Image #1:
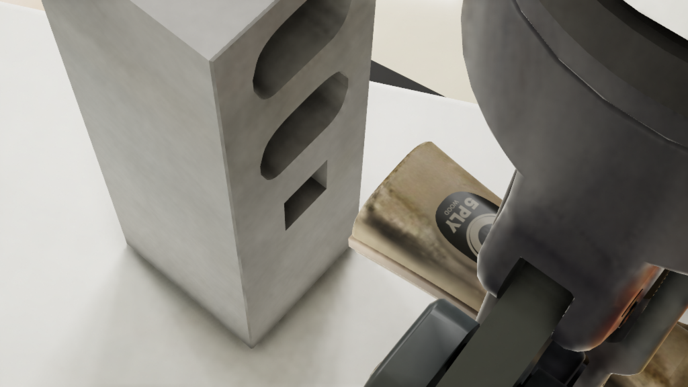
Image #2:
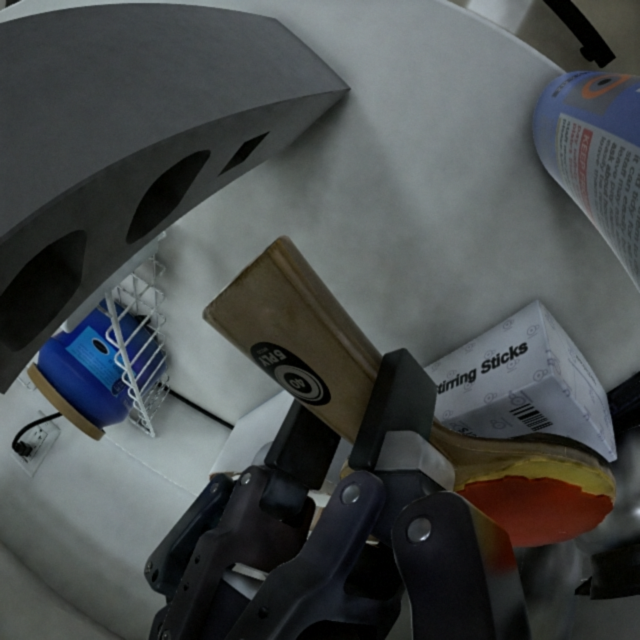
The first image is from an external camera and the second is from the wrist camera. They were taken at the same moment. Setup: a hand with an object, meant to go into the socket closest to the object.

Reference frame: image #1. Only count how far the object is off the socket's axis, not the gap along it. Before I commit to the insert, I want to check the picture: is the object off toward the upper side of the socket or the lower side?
It's off toward the lower side in the picture.

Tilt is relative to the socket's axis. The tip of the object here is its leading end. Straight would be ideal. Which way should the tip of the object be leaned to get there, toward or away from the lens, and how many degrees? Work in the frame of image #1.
Toward the lens, 3.2°

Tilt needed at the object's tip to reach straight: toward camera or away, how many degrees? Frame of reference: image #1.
Toward, 3.2°

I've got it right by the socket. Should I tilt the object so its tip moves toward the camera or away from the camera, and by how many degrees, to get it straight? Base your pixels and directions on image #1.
Tip toward the camera, 3.2°
